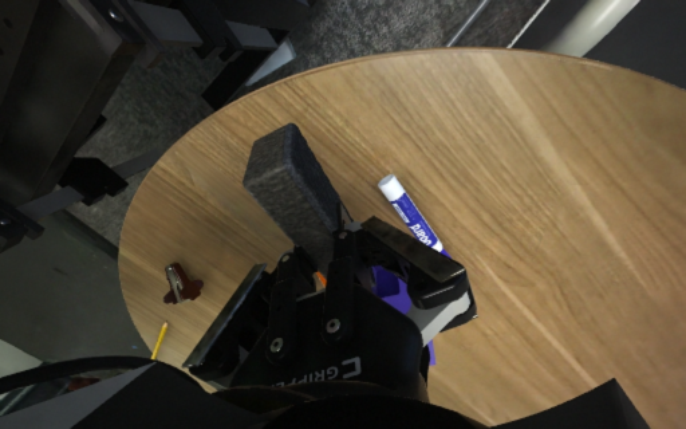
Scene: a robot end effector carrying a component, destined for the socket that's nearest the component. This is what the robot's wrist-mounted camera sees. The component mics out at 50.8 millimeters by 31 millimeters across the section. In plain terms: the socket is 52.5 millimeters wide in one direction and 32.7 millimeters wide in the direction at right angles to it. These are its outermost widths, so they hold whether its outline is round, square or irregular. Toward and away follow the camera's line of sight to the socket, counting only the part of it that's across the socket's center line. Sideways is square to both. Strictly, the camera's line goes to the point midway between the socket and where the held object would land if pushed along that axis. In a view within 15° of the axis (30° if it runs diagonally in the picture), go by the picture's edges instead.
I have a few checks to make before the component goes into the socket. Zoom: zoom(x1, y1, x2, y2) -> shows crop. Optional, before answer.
zoom(200, 50, 510, 360)
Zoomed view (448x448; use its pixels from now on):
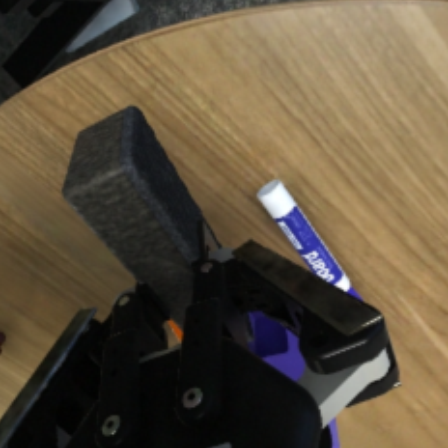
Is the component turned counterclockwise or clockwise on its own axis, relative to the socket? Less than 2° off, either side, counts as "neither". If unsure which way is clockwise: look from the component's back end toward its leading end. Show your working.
Across its leading end, its midline runs from [201, 323] to [247, 305]
Matched to the socket, that would run from [201, 319] to [247, 309]
So it's rolled about 10° counterclockwise
So: Counterclockwise
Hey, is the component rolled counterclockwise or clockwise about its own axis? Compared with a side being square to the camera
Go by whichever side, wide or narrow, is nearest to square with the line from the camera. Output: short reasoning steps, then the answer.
Across its leading end, its midline runs from [201, 323] to [247, 305]
Square to the camera, that would run from [203, 329] to [244, 299]
So it's rolled about 20° clockwise
So: Clockwise
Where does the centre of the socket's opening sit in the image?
[260, 319]
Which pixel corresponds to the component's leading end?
[224, 314]
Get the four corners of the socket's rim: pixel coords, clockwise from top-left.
[235, 292], [280, 280], [289, 352], [237, 362]
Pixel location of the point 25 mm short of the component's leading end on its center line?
[206, 290]
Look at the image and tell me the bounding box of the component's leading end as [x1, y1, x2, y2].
[197, 275, 256, 359]
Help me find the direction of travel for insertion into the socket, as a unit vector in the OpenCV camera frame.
[0.43, 0.64, 0.64]
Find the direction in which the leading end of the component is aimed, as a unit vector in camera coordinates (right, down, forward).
[0.41, 0.66, 0.63]
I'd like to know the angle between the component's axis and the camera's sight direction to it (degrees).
40
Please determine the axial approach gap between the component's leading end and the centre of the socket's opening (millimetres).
27.6
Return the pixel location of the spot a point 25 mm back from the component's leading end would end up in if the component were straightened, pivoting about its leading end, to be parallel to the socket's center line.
[205, 291]
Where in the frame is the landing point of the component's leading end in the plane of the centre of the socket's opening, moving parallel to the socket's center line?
[241, 337]
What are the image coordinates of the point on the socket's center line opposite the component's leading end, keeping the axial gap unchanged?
[244, 295]
